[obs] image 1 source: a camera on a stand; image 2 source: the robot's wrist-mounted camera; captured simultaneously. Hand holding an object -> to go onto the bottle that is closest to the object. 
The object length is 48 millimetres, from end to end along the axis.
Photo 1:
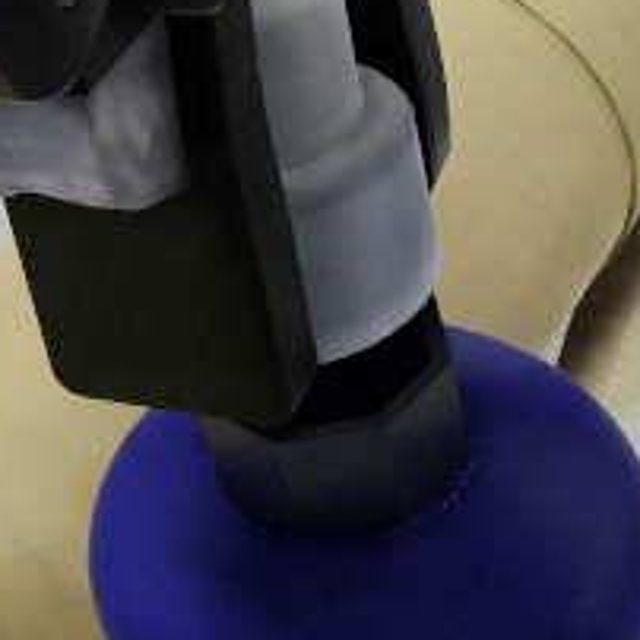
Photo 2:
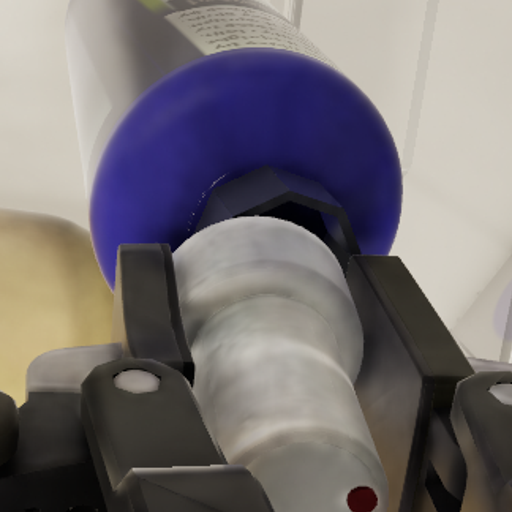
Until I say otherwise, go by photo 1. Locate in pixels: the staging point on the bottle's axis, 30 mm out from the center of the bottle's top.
(247, 66)

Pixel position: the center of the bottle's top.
(314, 347)

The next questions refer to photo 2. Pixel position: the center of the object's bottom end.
(248, 305)

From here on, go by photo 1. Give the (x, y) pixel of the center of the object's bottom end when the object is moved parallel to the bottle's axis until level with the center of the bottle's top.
(280, 295)

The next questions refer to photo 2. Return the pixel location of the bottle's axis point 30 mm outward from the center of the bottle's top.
(359, 361)

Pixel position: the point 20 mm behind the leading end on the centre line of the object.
(272, 375)

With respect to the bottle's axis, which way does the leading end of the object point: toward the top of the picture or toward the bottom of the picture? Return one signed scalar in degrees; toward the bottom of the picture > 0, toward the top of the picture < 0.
-2

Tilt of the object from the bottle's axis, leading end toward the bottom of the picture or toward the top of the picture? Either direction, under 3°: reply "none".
none

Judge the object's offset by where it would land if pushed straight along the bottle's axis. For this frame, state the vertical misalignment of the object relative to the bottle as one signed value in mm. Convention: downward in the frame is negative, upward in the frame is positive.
-5.0 mm

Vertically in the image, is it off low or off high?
Low

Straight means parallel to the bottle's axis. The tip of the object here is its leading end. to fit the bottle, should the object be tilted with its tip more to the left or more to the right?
left

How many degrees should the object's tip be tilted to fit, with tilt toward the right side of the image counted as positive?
-6°

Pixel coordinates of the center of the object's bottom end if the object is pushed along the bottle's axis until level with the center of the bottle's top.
(244, 299)

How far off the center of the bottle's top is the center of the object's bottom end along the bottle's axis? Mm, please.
2.1 mm

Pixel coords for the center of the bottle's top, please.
(286, 265)

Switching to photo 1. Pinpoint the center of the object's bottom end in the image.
(275, 278)

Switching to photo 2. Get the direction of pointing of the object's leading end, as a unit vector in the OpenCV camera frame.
[-0.01, -0.39, 0.92]

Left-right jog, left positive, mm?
-5.9 mm
